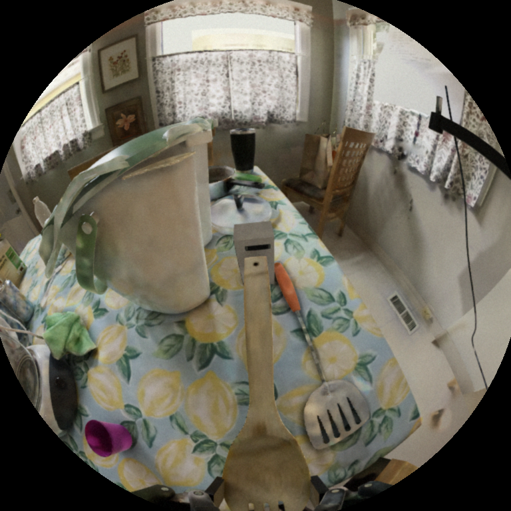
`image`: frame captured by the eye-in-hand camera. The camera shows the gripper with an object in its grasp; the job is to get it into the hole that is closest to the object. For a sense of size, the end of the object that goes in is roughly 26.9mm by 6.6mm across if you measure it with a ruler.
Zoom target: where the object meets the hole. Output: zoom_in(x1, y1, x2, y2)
zoom_in(190, 230, 310, 350)
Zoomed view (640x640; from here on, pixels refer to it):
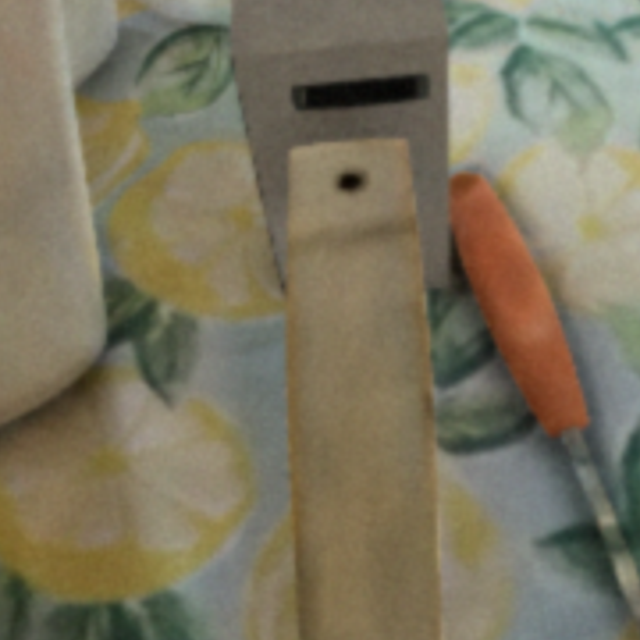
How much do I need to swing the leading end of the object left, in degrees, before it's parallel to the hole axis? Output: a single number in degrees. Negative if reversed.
+1
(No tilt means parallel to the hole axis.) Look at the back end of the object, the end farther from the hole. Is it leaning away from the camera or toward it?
Toward it
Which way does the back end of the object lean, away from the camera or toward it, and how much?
Toward the camera, 2 degrees.
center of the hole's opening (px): (361, 93)
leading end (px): (347, 148)
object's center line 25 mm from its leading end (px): (351, 234)
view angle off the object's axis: 45°
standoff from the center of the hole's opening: 20 mm
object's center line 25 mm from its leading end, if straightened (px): (353, 236)
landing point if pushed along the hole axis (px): (342, 86)
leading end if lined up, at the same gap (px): (366, 154)
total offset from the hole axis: 5 mm
